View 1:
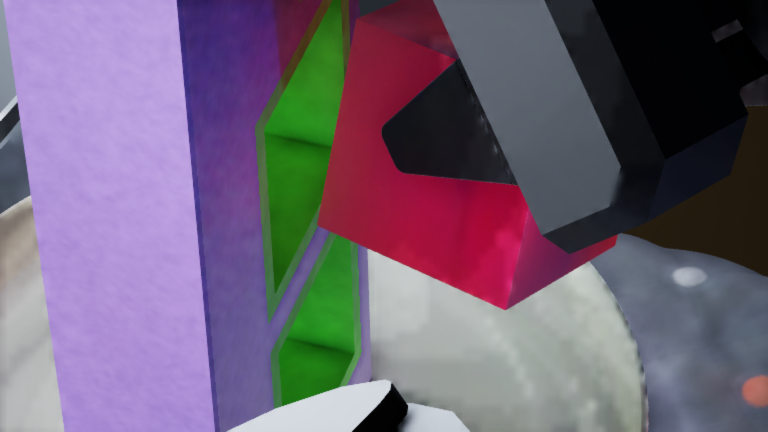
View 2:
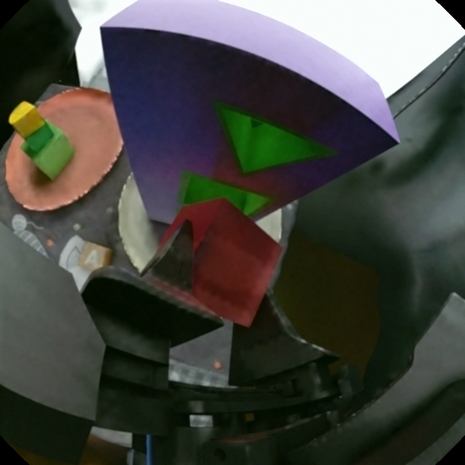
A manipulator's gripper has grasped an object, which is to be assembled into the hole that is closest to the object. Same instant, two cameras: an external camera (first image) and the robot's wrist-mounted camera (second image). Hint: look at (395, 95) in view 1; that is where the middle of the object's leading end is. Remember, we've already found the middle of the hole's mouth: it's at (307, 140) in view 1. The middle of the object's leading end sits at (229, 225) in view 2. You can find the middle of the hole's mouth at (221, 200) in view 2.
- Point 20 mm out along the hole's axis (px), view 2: (215, 228)
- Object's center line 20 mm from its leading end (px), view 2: (215, 254)
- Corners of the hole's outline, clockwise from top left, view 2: (190, 175), (270, 199), (242, 218), (183, 202)
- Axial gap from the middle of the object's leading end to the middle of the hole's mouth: 20 mm
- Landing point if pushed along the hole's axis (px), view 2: (235, 196)
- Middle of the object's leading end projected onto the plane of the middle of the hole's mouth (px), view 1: (313, 78)
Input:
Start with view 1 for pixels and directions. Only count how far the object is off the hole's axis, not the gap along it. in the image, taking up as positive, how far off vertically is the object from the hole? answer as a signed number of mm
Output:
+14 mm
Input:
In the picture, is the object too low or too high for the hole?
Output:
It's too high in the picture.
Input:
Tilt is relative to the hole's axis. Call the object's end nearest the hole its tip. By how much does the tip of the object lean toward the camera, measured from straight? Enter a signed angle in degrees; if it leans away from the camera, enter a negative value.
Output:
-12.3°
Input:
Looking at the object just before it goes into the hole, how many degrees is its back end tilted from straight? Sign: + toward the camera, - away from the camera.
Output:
+12.3°
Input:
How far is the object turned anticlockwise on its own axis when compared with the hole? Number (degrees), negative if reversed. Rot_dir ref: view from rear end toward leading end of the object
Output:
-21.9
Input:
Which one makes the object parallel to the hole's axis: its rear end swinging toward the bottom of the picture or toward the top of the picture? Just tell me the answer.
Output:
Up
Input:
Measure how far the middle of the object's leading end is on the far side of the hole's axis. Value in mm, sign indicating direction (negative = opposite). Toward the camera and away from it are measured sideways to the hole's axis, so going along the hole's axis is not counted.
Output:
-6
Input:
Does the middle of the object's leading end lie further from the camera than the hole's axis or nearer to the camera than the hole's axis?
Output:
Nearer
